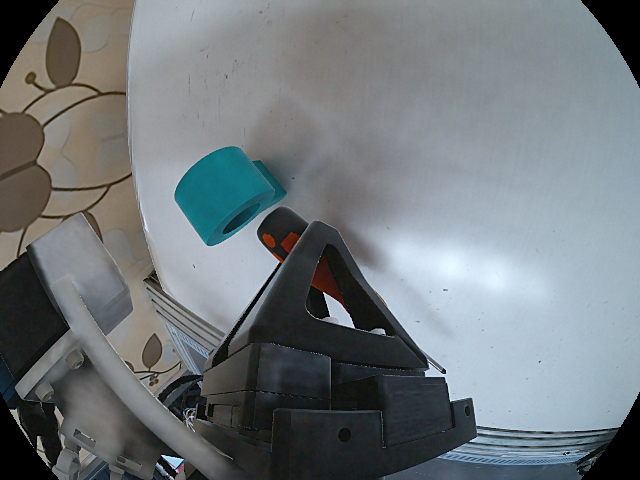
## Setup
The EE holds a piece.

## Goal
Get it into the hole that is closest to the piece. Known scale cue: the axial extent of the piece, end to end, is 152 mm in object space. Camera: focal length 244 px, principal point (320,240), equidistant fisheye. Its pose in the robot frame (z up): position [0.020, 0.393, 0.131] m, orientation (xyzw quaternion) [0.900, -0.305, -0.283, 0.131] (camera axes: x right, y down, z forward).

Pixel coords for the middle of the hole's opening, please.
(241,218)

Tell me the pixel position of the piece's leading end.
(266,216)

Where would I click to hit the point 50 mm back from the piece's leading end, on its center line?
(338,281)

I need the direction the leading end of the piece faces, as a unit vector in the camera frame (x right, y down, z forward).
[-0.74, -0.67, -0.06]

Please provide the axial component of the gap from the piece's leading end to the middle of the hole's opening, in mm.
9 mm

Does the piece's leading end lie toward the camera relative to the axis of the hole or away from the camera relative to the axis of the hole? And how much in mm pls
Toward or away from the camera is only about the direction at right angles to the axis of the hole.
Unclear from this view: somewhere between 11 mm toward and 0 mm. I'd look again from closer, or from another side.

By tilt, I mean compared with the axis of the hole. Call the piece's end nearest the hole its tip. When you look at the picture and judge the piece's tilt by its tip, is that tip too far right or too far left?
The tip is too far left.

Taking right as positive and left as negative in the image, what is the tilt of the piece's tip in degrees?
-8°

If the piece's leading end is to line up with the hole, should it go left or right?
Left

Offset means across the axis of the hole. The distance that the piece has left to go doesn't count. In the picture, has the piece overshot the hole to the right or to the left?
It has overshot to the right.

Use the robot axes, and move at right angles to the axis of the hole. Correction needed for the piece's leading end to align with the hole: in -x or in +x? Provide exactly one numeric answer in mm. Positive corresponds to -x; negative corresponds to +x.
11

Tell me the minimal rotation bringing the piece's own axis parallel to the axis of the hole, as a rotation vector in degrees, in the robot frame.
[-5, 0, -6]

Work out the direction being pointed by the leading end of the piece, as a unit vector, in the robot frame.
[-0.13, 0.99, 0.09]

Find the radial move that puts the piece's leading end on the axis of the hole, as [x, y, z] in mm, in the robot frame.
[-10.5, -0.2, 5.1]

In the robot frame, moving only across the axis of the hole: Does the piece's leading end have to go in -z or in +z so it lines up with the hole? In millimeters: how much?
+z, 5 mm
